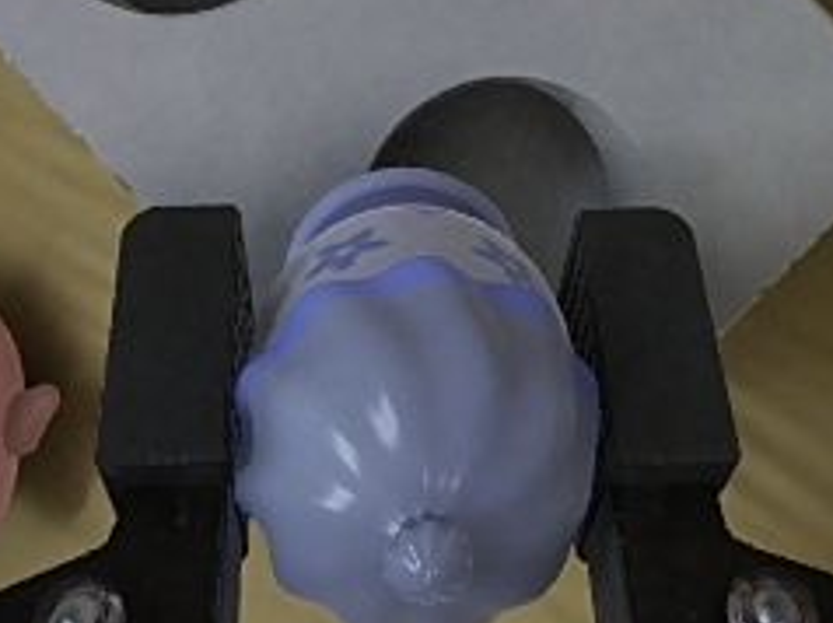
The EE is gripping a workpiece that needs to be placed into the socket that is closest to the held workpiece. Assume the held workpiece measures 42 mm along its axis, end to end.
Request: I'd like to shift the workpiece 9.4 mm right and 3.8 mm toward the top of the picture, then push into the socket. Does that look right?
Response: No. Tilt the workpiece's rear end 13.3° toward the top of the picture, pivoting on its leading end. Then make that move, and slide it straight in.
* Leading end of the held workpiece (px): (403, 280)
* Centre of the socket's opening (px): (509, 227)
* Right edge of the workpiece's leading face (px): (521, 278)
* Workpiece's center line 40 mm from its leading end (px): (427, 559)
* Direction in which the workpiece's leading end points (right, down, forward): [-0.04, -0.18, 0.98]
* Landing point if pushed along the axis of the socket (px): (402, 271)
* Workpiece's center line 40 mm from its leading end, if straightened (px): (417, 392)
